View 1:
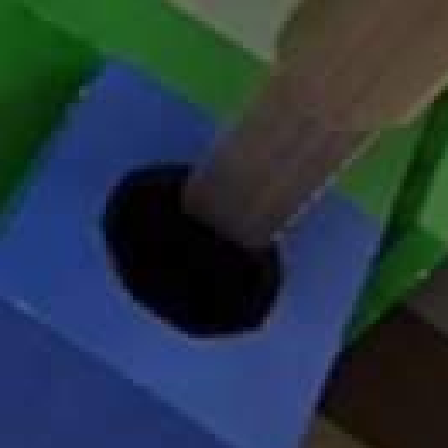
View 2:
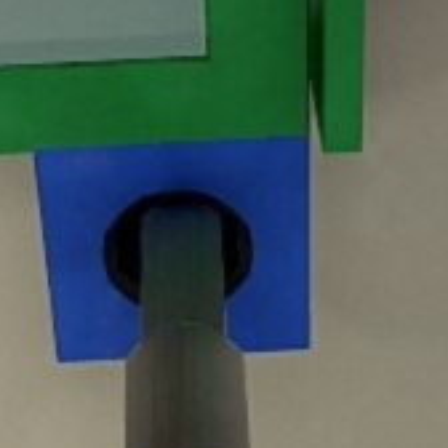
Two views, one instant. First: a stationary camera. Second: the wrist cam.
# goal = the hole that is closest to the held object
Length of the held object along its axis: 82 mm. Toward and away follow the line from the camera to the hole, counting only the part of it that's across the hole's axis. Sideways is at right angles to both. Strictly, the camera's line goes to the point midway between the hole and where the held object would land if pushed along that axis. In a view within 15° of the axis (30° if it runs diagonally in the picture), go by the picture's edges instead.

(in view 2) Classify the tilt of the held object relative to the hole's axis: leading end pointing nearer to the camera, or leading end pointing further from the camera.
Nearer
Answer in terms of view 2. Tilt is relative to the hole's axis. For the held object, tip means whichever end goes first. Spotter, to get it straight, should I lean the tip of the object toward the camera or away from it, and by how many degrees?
Away from the camera, 4°
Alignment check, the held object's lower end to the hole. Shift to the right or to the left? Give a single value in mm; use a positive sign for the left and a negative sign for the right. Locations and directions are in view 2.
0.5
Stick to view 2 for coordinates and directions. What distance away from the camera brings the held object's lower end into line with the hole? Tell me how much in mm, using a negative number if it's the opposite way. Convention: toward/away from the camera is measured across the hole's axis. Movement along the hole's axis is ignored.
4.4
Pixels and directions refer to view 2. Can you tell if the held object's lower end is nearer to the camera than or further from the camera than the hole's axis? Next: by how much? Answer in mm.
Nearer, 4.4 mm
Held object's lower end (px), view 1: [226, 203]
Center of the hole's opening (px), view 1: [192, 248]
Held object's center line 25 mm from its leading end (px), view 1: [370, 38]
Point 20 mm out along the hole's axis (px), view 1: [310, 112]
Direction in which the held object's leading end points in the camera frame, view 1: [-0.25, 0.53, 0.81]
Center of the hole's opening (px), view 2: [177, 253]
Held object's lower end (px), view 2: [181, 228]
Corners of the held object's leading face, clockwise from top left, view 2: [145, 202], [214, 199], [216, 253], [149, 256]
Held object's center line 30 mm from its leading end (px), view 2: [187, 433]
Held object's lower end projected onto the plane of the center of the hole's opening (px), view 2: [180, 218]
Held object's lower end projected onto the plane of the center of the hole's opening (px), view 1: [216, 214]
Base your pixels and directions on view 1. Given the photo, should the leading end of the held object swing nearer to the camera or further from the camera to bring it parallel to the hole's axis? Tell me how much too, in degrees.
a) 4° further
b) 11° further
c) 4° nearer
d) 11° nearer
c
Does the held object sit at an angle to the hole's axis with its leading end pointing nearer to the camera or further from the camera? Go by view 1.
Further
